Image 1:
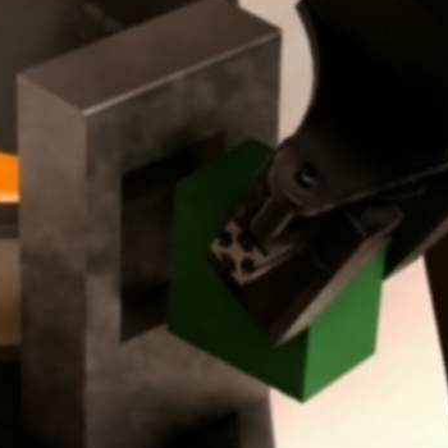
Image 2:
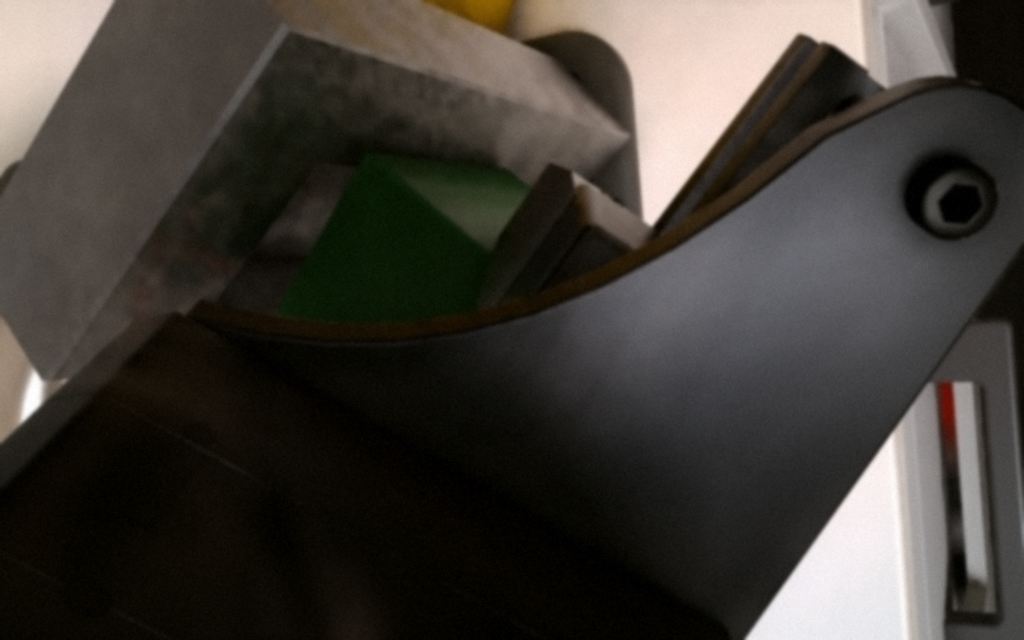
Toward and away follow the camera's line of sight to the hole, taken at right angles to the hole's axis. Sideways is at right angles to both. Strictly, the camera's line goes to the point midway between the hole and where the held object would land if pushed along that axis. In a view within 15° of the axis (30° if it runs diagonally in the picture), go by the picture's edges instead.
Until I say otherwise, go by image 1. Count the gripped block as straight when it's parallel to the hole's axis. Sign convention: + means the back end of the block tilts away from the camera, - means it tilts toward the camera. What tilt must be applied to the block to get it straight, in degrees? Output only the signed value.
-9
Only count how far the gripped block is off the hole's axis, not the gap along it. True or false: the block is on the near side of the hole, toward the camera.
False
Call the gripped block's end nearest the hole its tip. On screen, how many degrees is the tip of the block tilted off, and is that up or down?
4°, down
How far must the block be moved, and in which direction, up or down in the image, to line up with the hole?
4.6 mm down
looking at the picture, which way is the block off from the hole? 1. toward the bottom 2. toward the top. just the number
2
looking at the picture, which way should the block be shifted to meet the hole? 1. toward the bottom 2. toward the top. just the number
1
